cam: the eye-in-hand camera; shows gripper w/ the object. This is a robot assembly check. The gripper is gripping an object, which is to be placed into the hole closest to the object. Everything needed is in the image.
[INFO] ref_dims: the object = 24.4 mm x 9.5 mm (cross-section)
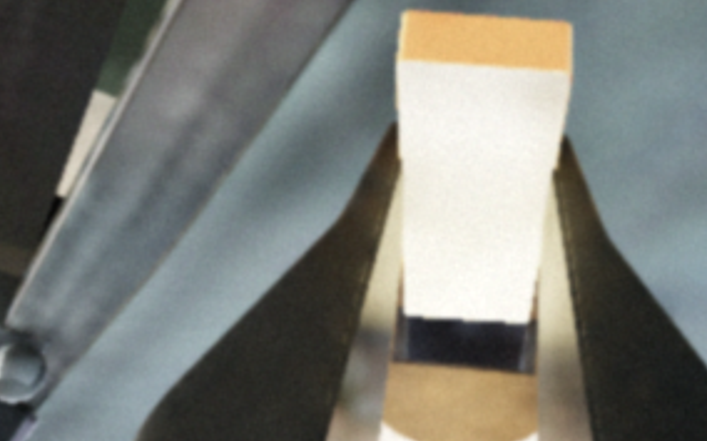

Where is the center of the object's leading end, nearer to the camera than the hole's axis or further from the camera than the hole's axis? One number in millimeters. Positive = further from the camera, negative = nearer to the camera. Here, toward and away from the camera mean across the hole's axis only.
-4.3

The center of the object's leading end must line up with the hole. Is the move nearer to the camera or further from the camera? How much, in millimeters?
4.3 mm further

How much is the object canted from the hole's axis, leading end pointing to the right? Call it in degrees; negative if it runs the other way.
1

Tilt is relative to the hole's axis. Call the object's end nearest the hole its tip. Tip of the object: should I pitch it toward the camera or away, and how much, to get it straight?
Toward, 2°

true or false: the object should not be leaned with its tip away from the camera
true

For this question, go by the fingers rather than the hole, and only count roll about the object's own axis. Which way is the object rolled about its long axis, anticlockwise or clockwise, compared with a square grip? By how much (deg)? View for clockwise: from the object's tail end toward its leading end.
0°

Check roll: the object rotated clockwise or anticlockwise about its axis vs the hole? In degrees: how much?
2° anticlockwise

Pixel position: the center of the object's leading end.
[467, 298]

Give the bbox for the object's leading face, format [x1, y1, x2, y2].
[404, 274, 529, 323]

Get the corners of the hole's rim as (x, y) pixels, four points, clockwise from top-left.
[408, 311], [527, 322], [524, 370], [401, 359]

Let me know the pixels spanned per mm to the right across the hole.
4.5

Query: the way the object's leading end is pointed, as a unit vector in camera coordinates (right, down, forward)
[-0.07, 0.54, 0.84]

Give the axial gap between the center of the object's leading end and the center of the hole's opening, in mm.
25.4

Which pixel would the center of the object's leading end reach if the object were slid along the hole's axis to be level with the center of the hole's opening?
[462, 357]

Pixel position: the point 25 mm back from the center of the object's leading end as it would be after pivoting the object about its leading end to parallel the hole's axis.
[474, 227]

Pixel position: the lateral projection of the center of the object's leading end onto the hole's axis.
[471, 280]
